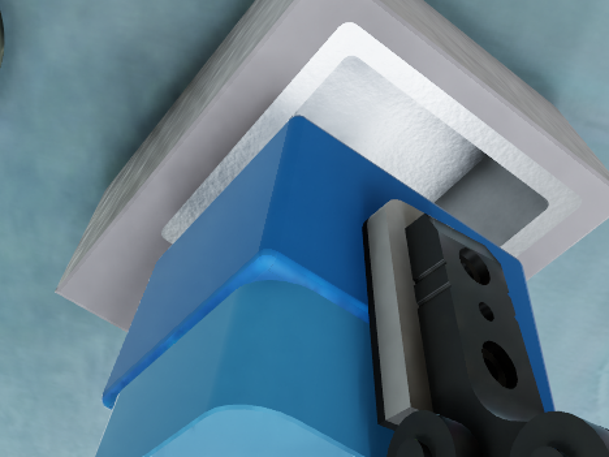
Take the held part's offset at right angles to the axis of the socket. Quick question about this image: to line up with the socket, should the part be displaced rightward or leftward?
It should be displaced rightward.
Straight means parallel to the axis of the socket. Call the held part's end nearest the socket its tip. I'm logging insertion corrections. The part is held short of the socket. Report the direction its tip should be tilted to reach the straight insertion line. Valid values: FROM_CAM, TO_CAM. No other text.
FROM_CAM
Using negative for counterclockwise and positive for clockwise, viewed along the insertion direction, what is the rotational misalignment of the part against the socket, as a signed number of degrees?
-2°
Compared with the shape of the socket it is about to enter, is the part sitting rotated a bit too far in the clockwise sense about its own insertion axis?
No
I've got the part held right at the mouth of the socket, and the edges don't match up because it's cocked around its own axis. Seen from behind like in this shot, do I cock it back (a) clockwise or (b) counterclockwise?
a
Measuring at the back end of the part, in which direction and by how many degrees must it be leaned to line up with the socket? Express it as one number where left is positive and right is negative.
-8°
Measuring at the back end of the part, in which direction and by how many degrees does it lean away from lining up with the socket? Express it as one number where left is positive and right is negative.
+8°
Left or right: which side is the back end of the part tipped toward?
Left
